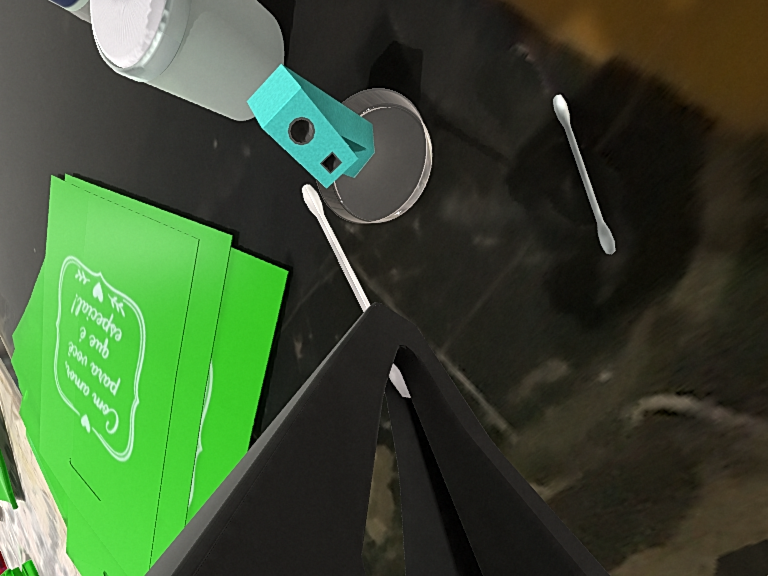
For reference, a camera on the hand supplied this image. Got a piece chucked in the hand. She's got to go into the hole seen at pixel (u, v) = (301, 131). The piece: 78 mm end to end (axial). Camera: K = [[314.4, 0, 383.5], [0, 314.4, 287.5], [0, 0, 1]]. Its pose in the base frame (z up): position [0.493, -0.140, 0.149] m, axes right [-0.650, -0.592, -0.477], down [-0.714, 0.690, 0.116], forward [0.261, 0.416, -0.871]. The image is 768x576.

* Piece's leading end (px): (305, 186)
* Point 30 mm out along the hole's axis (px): (330, 171)
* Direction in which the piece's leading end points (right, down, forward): [-0.42, -0.76, 0.50]
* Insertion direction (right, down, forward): [-0.46, -0.71, 0.53]
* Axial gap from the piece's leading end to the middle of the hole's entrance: 26 mm
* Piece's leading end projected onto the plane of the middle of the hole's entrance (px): (283, 149)

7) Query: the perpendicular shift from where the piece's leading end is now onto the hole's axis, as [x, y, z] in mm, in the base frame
[-0.9, -9.6, -2.6]

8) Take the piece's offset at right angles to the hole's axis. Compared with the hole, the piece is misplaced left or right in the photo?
Left

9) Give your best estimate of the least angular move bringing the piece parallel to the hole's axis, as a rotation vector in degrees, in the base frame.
[1, 0, 4]

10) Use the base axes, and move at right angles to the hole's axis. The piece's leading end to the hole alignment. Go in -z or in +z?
-z

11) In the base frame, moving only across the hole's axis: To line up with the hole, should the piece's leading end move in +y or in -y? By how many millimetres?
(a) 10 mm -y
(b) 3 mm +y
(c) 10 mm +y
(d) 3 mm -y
a

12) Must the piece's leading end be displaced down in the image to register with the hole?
No

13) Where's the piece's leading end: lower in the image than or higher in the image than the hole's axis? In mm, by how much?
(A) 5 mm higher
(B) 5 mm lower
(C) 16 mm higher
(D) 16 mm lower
B

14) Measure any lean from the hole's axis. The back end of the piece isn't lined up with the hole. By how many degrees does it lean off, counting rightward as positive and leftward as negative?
-2°

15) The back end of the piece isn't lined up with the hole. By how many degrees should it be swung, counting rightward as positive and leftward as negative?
+2°

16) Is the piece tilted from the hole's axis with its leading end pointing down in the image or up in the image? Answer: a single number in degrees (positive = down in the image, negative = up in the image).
-3

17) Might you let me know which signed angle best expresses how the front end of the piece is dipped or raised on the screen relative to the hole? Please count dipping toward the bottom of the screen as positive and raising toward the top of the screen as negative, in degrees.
-3°
